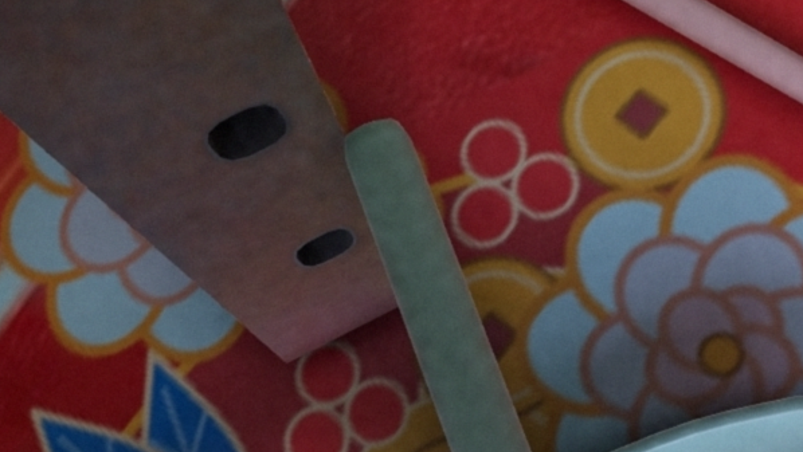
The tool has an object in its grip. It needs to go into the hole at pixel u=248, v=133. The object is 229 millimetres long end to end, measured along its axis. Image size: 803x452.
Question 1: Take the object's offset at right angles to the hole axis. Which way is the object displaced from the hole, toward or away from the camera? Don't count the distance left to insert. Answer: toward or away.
away

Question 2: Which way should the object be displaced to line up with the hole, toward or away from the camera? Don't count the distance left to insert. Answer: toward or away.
toward

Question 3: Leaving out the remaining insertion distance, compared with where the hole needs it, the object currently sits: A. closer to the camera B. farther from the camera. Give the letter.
B

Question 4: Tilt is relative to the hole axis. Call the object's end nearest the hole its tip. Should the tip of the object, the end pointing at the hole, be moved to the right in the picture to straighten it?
No

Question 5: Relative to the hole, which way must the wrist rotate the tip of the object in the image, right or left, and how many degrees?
Left, 7 degrees

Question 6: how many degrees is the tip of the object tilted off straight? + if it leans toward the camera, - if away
+2°

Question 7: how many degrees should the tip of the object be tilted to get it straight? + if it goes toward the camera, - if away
-2°

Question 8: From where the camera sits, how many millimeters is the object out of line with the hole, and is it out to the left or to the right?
9.7 mm, to the right
